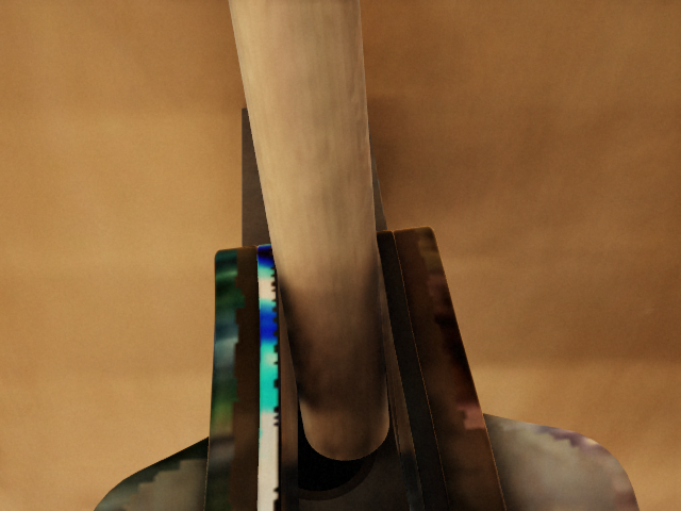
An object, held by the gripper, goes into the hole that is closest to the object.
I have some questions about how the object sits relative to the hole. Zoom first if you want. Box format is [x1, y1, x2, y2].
[220, 181, 550, 511]
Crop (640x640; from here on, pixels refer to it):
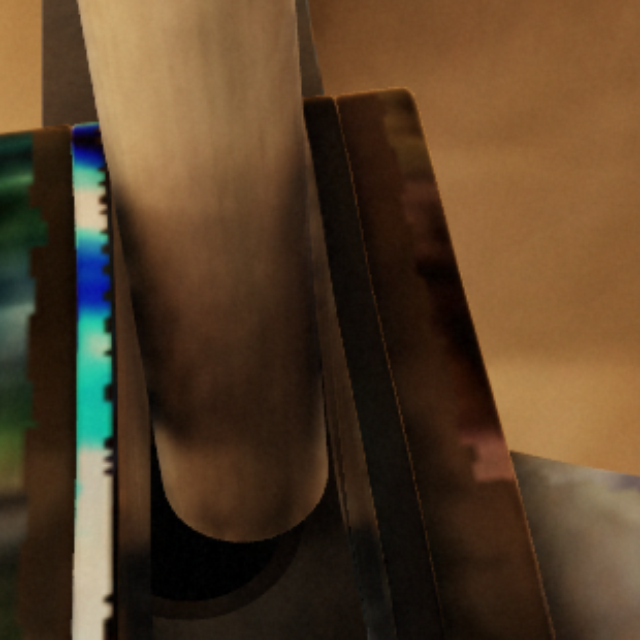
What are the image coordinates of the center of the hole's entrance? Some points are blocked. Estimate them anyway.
[193, 514]
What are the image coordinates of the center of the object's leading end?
[246, 479]
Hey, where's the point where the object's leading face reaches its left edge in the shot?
[164, 492]
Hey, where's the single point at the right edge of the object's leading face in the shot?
[327, 466]
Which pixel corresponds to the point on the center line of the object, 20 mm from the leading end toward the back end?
[220, 272]
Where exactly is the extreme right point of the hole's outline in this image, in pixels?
[285, 498]
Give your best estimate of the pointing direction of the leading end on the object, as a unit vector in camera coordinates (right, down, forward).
[0.08, 0.78, 0.62]
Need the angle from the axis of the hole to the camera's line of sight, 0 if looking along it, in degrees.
29
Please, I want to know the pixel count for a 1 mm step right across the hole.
14.3
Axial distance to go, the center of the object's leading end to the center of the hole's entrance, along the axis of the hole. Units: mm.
0.9 mm
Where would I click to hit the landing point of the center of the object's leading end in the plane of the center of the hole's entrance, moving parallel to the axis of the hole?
[246, 485]
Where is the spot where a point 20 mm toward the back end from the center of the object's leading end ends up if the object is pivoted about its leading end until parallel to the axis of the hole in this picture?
[223, 312]
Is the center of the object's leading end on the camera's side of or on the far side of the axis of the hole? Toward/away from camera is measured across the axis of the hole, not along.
Far side
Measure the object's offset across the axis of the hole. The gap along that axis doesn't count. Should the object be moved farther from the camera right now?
No
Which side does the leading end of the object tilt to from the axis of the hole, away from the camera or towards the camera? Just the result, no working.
Towards
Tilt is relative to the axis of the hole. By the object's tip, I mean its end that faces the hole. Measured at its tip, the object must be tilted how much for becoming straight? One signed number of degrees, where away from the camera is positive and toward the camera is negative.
+9°
